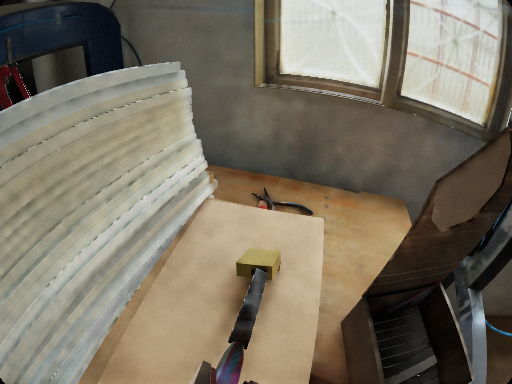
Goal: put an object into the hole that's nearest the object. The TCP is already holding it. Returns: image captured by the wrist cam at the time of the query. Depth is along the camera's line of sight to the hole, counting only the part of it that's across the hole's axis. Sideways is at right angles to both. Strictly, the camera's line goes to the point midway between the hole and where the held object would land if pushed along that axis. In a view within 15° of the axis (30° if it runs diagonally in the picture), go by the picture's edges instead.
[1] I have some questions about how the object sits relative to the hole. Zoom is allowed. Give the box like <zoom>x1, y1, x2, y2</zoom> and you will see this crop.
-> <zoom>210, 230, 310, 330</zoom>
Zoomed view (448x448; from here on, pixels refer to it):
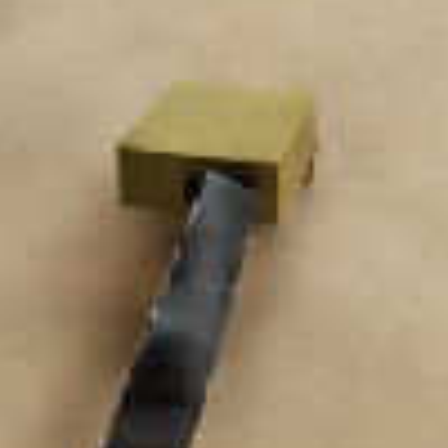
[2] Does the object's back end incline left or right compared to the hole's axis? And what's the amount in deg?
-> 7 degrees right
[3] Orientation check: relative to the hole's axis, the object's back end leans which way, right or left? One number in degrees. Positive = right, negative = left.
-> 7
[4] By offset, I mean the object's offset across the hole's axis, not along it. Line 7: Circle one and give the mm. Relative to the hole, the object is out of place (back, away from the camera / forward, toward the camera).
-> Forward, toward the camera, 4 mm
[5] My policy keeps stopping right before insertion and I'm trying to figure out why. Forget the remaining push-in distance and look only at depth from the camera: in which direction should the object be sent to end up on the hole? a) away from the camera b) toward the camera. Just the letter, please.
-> a
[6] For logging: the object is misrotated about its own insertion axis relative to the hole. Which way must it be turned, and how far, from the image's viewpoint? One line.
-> counterclockwise 25 degrees
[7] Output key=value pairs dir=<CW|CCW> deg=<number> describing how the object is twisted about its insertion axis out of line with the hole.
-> dir=CW deg=25
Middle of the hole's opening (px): x=220, y=192
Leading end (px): x=232, y=185
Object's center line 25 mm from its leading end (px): x=214, y=243
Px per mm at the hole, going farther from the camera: 3.7
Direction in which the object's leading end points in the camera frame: [0.17, -0.14, 0.98]
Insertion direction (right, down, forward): [0.29, -0.11, 0.95]
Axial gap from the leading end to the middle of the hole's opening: 1 mm
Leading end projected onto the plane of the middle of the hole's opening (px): x=233, y=183
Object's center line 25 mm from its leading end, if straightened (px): x=200, y=238
